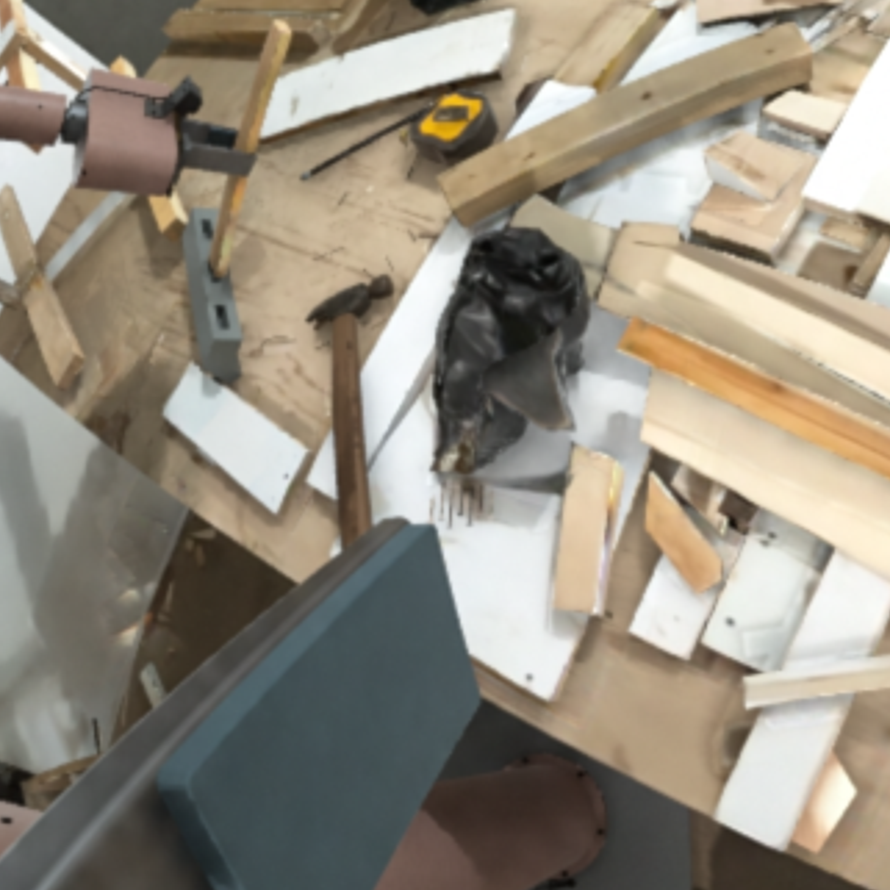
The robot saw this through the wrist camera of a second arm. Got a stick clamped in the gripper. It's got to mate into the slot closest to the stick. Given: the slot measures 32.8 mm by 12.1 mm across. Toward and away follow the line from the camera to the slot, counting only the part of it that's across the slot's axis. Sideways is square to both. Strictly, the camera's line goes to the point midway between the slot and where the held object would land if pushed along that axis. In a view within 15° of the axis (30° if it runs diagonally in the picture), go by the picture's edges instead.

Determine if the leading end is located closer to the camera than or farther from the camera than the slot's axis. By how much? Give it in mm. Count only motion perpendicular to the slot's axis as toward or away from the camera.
Can't tell exactly from this view: probably between 15.0 mm closer and 3.0 mm farther. A closer look or another angle would help.

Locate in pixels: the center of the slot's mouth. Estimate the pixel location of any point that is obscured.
(213, 271)

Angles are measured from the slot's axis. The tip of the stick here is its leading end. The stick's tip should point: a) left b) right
a

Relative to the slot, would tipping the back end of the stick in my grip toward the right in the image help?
Yes

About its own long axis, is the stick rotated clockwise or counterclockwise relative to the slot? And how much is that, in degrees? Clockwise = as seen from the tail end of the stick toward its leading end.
Unclear from this view: somewhere between 14.0° clockwise and 17.0° counterclockwise. I'd look again from closer, or from another side.

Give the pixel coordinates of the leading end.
(216, 267)

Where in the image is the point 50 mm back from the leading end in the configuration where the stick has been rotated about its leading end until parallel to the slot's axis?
(231, 230)

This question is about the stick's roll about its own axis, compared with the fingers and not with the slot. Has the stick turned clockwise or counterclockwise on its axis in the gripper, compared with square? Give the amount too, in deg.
Hard to tell from this view: probably between 18.0° clockwise and 13.0° counterclockwise. A closer look or another angle would help.

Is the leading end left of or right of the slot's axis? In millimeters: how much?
Can't tell exactly from this view: probably between 3.0 mm left and 10.0 mm right. A closer look or another angle would help.

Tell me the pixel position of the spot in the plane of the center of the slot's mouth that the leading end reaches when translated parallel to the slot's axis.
(215, 271)
